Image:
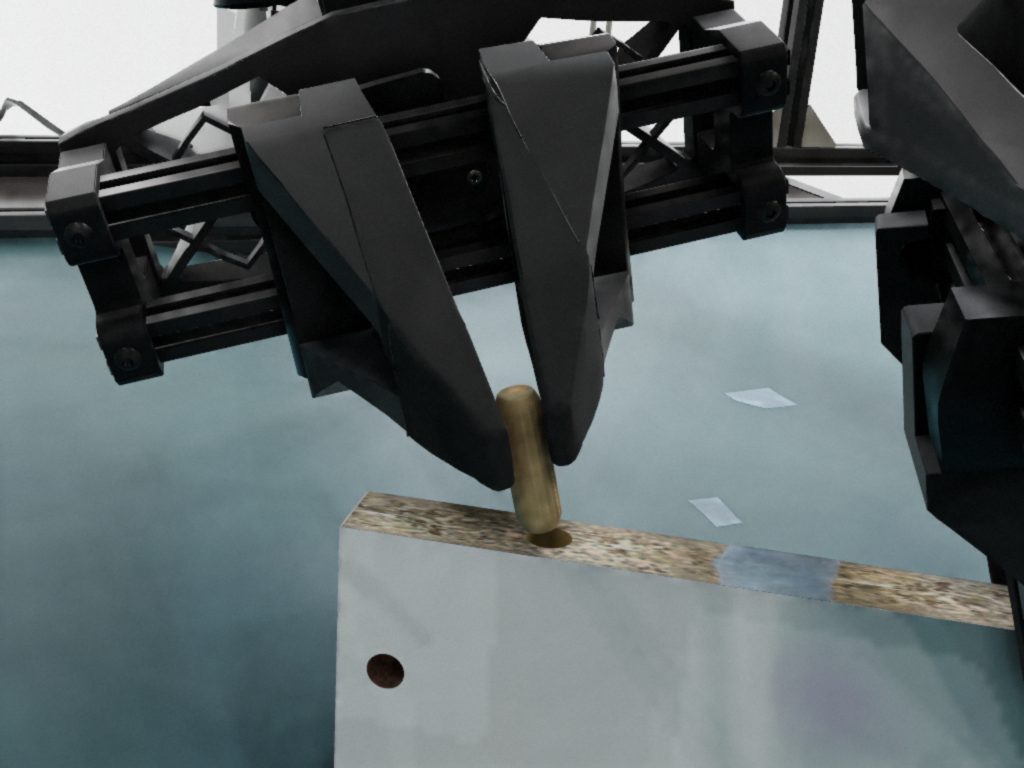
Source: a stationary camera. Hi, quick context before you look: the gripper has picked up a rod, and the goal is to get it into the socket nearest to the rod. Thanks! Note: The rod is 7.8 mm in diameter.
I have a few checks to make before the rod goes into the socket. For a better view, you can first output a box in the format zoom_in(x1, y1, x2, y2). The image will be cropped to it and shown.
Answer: zoom_in(430, 340, 710, 620)
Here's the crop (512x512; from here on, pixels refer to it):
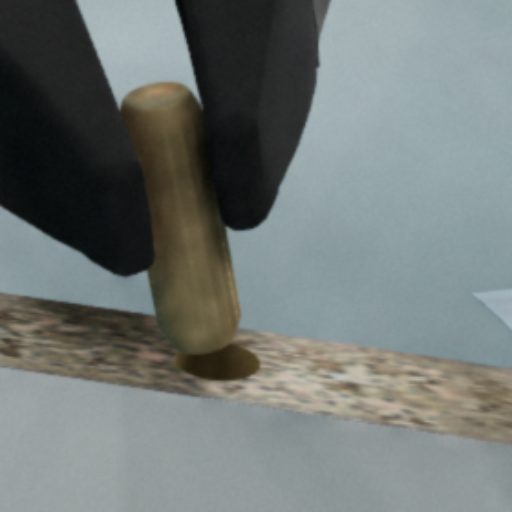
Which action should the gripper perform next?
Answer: Tilt the rod's upper end 15° right and 3° away from the camera, pivoting on its leading end. Shift the rod 1.4 mm right and 2.1 mm away from the camera. Then guide it straight in.
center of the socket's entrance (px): (217, 361)
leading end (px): (204, 339)
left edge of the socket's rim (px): (174, 357)
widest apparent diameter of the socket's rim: 87 px
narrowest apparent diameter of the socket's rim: 39 px
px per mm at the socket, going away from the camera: 4.9
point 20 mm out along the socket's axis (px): (236, 164)
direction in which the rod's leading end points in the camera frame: [0.18, 0.91, 0.37]
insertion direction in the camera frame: [-0.08, 0.94, 0.34]
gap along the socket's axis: 3.2 mm
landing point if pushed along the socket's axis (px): (201, 370)
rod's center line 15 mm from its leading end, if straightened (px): (218, 189)
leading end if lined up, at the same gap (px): (220, 330)
